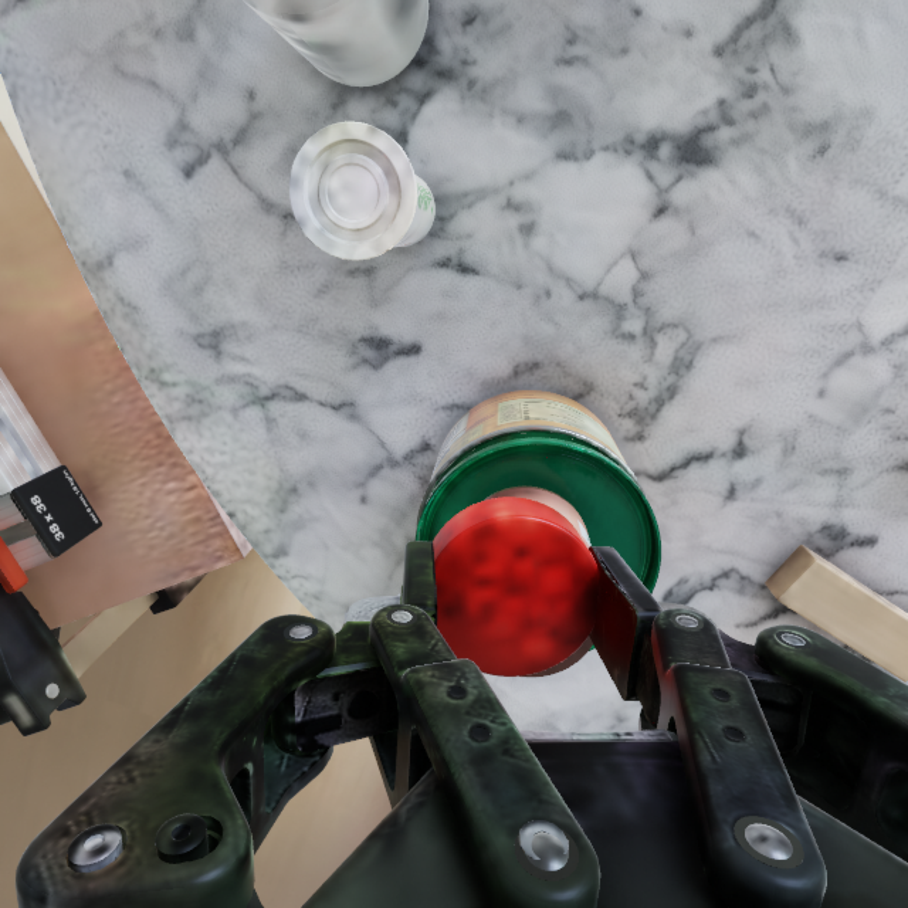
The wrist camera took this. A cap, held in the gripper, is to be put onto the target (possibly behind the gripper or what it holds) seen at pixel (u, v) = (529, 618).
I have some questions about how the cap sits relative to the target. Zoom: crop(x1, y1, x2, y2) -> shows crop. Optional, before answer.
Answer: crop(270, 390, 670, 790)
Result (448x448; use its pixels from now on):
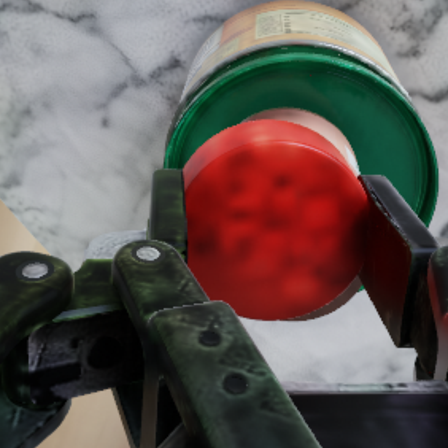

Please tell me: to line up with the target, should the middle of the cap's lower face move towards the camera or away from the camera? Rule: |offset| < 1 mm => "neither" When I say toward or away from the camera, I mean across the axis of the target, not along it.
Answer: Away

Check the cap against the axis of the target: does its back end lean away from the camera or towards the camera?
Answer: Towards

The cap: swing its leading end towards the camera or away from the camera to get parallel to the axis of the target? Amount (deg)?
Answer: Towards, 2.6 degrees

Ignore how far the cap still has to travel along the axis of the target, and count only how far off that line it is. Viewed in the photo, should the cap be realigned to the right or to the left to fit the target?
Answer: Right

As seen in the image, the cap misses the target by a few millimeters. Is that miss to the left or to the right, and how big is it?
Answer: To the left, 6 mm
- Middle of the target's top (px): (290, 256)
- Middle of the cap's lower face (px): (265, 206)
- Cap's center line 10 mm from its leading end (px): (271, 227)
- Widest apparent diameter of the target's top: 159 px
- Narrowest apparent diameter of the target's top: 137 px
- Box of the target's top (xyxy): [212, 184, 369, 322]
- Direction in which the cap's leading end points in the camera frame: [-0.05, -0.26, 0.96]
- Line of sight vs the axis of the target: 32.9 degrees
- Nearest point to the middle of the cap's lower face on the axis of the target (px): (291, 269)
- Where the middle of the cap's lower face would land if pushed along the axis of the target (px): (265, 195)
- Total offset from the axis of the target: 18 mm
